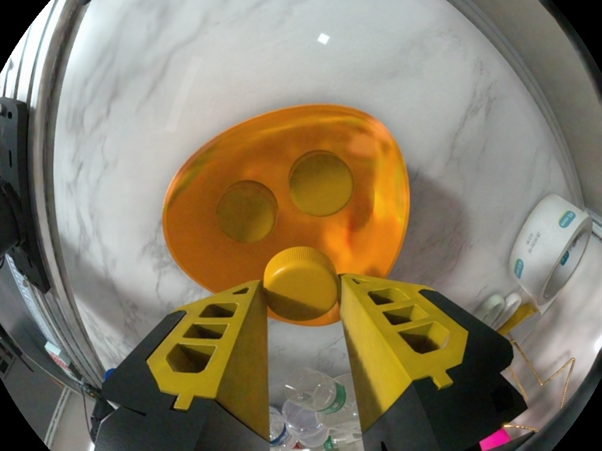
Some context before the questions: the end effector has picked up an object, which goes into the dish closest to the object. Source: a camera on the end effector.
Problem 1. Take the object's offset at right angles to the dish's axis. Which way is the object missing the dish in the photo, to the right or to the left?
It's missing it to the right.
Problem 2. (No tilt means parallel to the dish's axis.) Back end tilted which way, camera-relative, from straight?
Toward the camera.
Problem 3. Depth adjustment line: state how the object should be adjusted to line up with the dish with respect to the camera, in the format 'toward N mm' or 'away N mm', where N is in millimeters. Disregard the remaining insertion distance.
toward 13.0 mm
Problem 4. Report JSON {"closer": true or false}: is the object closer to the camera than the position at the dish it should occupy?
{"closer": false}
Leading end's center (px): [300, 278]
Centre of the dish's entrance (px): [295, 244]
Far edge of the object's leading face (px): [302, 304]
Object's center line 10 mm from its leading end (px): [302, 293]
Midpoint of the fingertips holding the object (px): [300, 282]
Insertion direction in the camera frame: [-0.06, -0.47, 0.88]
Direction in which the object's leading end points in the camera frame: [-0.06, -0.38, 0.92]
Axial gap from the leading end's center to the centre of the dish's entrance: 6.1 mm
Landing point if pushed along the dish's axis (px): [299, 269]
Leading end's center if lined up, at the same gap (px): [296, 253]
